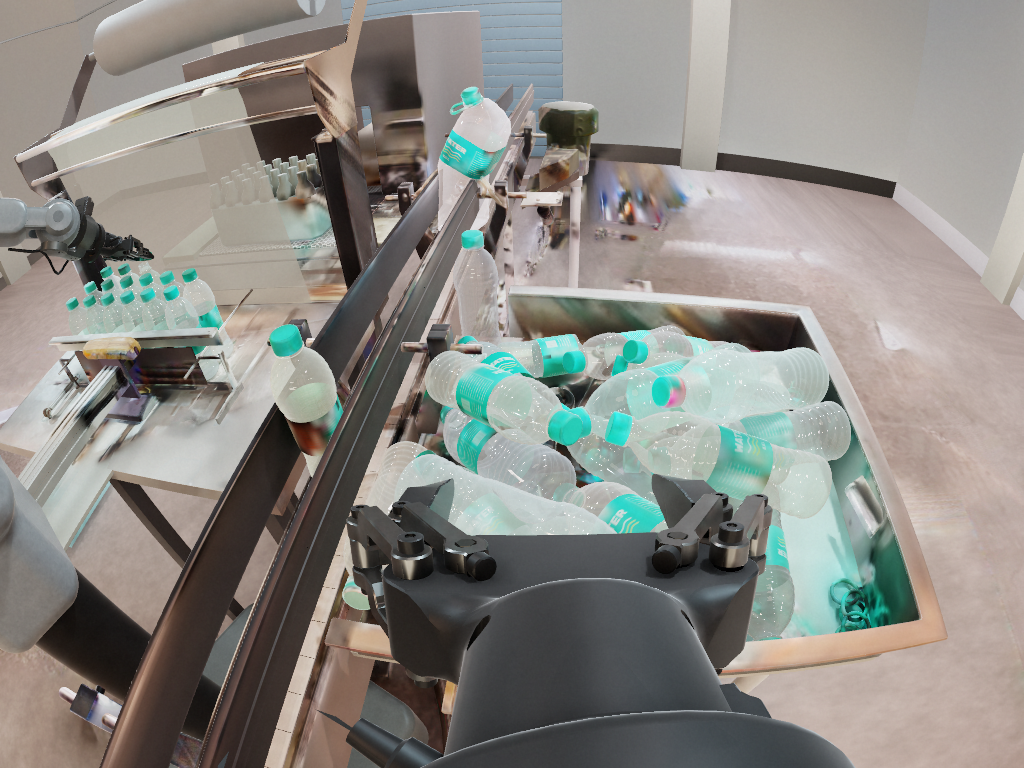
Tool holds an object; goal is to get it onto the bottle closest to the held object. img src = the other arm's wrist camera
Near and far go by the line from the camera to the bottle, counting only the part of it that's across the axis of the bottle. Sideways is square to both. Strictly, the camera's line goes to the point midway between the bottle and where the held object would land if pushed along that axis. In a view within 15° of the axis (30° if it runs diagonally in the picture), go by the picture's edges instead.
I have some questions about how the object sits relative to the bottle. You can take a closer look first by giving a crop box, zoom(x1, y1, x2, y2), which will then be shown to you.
zoom(100, 210, 200, 310)
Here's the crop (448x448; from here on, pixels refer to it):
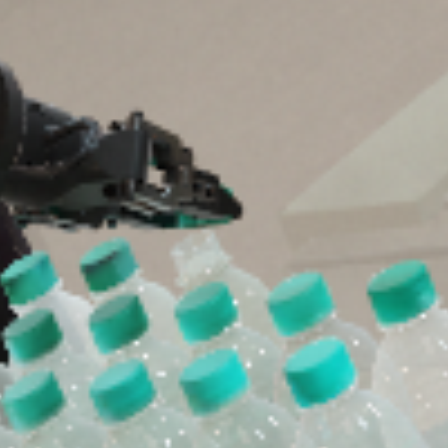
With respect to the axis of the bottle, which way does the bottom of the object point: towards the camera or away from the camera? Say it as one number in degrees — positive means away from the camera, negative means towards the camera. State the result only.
-24
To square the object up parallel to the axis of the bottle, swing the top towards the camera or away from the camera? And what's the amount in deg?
Towards, 24°
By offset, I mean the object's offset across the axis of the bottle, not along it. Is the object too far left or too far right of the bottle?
right
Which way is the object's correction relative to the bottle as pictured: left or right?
Left
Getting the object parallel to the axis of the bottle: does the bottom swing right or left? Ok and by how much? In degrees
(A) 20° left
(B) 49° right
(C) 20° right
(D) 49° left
C
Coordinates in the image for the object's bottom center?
(205, 224)
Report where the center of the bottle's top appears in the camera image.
(192, 242)
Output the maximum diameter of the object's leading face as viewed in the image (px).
56 px
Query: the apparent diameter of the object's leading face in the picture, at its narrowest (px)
7 px
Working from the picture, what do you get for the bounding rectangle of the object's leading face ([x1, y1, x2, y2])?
[177, 219, 233, 228]
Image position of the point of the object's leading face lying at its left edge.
(177, 227)
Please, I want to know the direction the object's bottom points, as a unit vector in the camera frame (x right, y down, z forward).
[0.05, 0.98, 0.18]
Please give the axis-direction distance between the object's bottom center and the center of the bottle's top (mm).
8.7 mm
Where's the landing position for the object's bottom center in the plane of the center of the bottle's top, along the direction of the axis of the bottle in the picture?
(211, 238)
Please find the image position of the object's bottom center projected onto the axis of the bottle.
(187, 227)
